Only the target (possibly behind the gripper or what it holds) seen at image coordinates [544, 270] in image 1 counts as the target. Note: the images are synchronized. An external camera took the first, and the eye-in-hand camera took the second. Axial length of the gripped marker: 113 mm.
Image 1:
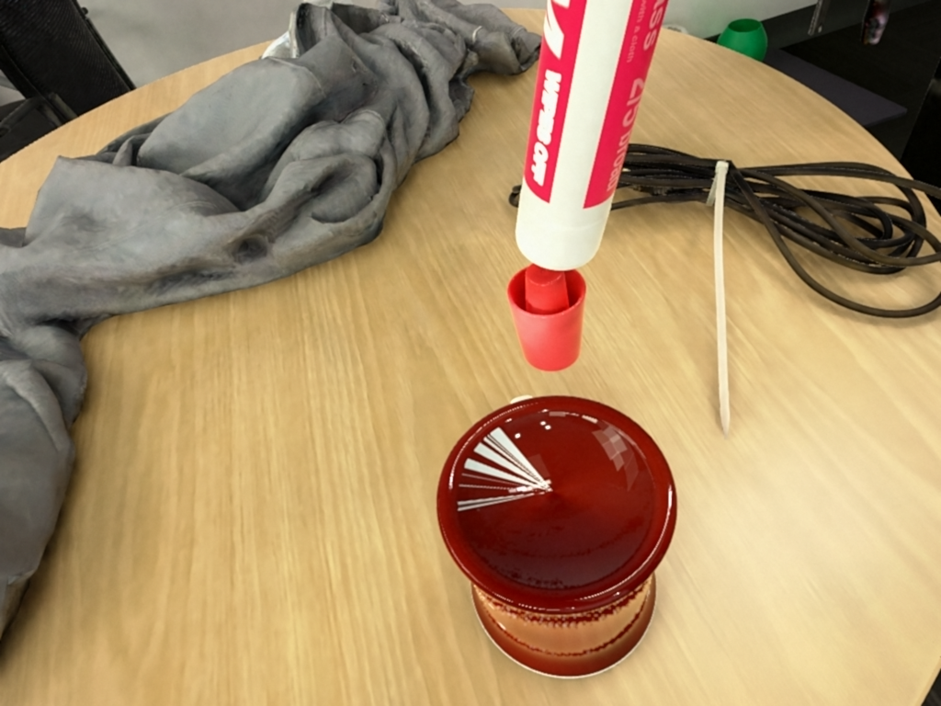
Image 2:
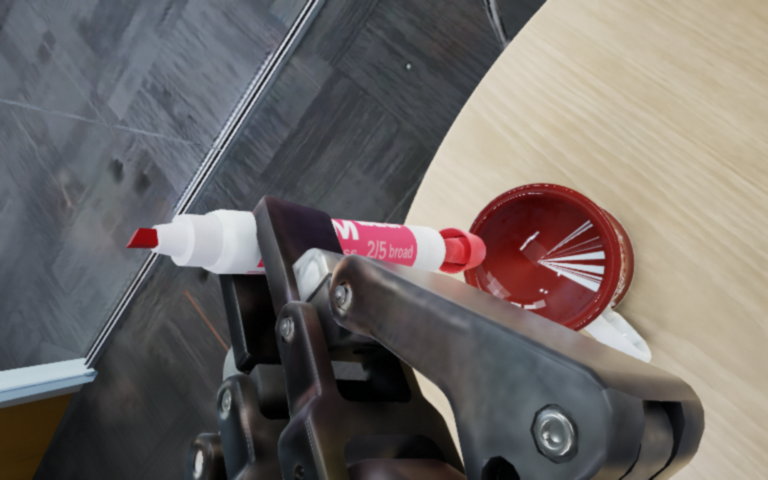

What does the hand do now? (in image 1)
Tilt the gripped marker's tail end 10° left and 6° away from the camera, pivoting on its leading end. Move the gripped marker 3 mm left and 1 mm away from the camera. Then guide it straight on.
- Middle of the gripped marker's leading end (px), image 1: (556, 239)
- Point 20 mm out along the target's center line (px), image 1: (539, 199)
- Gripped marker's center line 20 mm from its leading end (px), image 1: (572, 165)
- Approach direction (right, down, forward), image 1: [0.14, 0.64, 0.76]
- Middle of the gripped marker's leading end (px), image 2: (426, 250)
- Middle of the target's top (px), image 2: (445, 250)
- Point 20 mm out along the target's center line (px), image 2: (423, 249)
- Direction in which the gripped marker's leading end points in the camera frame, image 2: [0.66, 0.04, 0.75]
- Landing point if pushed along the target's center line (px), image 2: (437, 251)
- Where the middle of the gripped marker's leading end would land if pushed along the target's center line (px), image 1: (558, 273)
